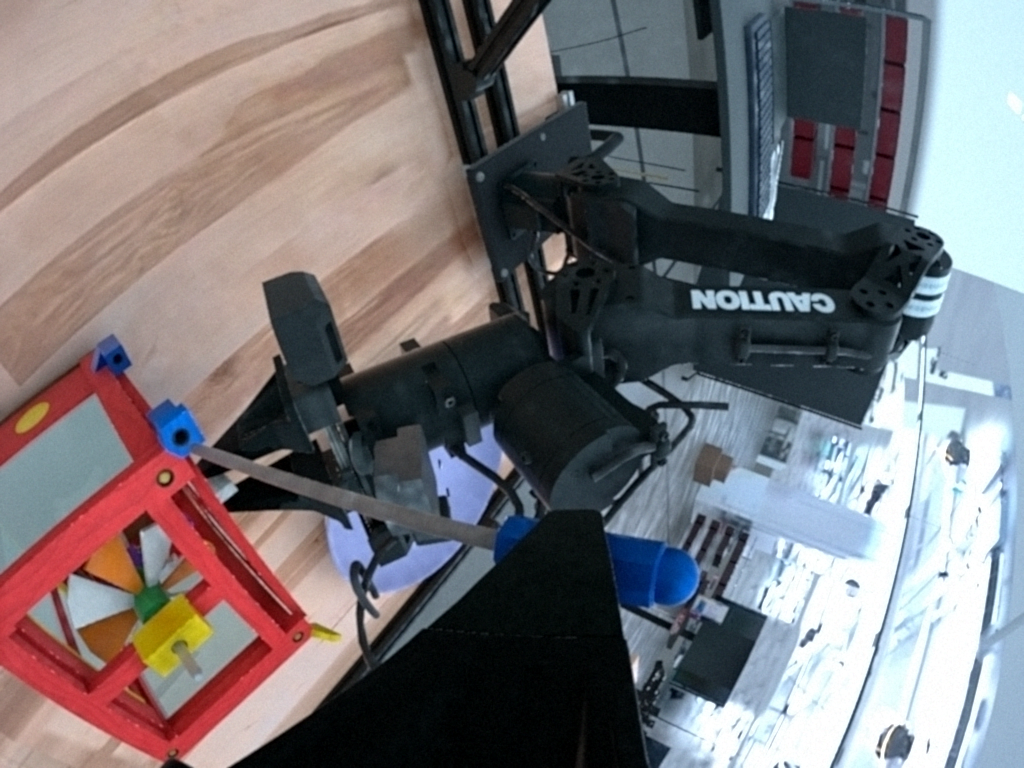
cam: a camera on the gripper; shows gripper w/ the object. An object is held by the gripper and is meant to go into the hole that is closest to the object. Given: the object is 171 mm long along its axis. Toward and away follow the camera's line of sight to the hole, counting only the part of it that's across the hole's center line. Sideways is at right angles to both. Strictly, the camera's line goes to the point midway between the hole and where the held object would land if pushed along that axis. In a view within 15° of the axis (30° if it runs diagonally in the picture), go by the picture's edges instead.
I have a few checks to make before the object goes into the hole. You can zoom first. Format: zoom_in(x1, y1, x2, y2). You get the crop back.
zoom_in(140, 410, 240, 510)
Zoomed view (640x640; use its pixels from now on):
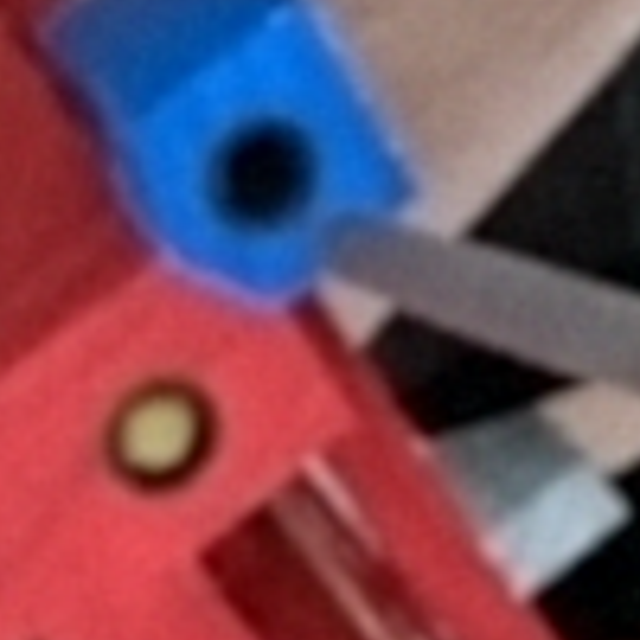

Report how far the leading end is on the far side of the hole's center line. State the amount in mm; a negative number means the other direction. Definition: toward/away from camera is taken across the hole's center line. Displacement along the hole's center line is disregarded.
3

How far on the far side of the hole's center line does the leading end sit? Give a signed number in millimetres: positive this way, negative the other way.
3

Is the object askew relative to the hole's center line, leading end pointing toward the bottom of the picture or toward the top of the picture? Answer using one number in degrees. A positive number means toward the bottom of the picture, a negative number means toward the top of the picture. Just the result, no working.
13

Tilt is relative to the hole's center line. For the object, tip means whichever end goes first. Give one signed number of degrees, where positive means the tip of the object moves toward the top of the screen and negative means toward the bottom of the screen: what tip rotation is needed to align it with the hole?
13
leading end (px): (327, 235)
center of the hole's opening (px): (262, 176)
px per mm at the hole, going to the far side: 14.7
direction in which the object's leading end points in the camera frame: [-0.88, -0.07, 0.47]

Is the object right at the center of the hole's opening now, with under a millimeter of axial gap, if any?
no
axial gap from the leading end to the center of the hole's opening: 5 mm
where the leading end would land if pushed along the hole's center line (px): (298, 203)
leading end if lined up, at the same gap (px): (290, 208)
